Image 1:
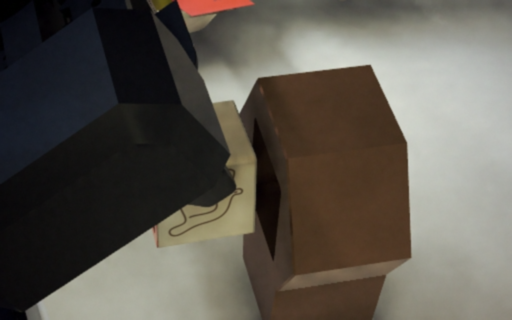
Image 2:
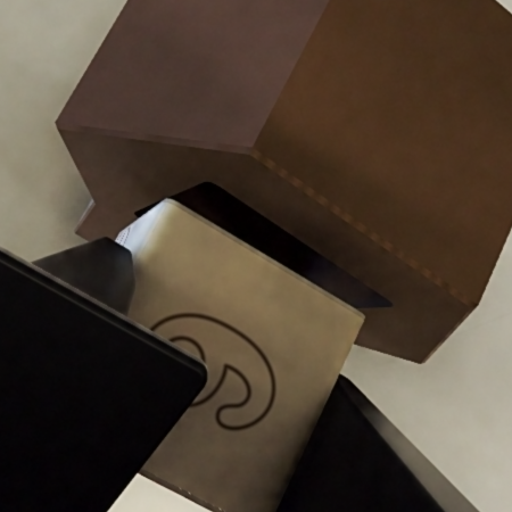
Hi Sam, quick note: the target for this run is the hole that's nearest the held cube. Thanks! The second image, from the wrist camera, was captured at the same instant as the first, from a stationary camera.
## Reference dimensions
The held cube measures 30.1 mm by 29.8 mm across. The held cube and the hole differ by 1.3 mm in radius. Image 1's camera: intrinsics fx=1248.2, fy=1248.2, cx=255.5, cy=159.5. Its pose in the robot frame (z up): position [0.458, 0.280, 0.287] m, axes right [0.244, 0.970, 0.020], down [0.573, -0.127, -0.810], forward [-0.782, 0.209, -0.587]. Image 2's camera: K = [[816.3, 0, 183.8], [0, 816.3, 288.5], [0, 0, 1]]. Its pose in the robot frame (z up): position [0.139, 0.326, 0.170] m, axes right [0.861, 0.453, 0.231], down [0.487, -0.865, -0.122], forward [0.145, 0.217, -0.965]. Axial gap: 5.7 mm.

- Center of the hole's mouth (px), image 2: (253, 256)
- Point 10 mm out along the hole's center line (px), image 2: (224, 314)
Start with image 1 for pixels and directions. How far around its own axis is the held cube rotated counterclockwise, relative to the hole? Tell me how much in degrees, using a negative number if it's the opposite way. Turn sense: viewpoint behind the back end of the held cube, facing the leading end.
6
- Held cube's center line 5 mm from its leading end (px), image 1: (228, 168)
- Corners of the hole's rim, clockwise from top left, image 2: (131, 213), (209, 179), (398, 306), (285, 311)
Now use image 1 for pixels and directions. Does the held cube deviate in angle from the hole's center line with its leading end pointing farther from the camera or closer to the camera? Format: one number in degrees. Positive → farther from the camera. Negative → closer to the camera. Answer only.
0
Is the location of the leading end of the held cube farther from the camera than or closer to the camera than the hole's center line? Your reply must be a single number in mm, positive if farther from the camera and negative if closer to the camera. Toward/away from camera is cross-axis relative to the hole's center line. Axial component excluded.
-1.9
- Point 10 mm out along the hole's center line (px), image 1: (232, 193)
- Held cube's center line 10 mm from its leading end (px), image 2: (200, 333)
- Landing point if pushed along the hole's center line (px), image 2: (249, 235)
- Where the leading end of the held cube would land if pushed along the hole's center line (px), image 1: (262, 163)
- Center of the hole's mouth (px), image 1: (264, 189)
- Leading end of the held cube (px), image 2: (232, 270)
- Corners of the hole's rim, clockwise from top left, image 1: (254, 115), (281, 190), (273, 263), (248, 189)
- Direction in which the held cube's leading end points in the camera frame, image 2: [0.45, -0.87, 0.20]
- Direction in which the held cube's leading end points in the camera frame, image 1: [0.97, -0.14, 0.21]
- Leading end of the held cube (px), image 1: (244, 165)
